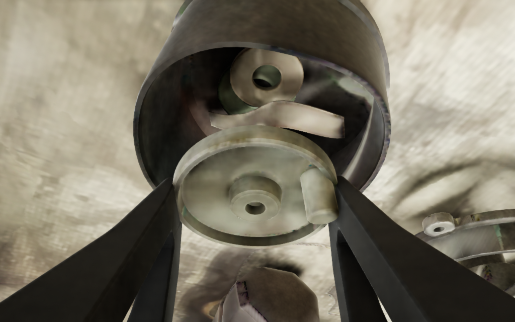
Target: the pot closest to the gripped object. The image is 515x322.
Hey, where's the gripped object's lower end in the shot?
(254,186)
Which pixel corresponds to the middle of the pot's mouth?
(256,159)
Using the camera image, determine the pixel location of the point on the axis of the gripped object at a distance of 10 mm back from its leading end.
(254,214)
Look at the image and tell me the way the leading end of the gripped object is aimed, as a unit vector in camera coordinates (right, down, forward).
[0.01, -0.70, 0.72]
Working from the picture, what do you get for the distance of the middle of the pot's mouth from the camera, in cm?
12.8 cm
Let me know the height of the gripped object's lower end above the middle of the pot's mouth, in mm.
8
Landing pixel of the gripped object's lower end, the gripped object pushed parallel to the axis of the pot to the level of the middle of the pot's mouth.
(254,167)
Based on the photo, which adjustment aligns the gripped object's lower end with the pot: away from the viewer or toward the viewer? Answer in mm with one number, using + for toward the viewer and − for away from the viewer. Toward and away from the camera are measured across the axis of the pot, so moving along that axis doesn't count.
+3
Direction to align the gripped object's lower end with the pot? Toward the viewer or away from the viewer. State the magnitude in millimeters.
3 mm toward
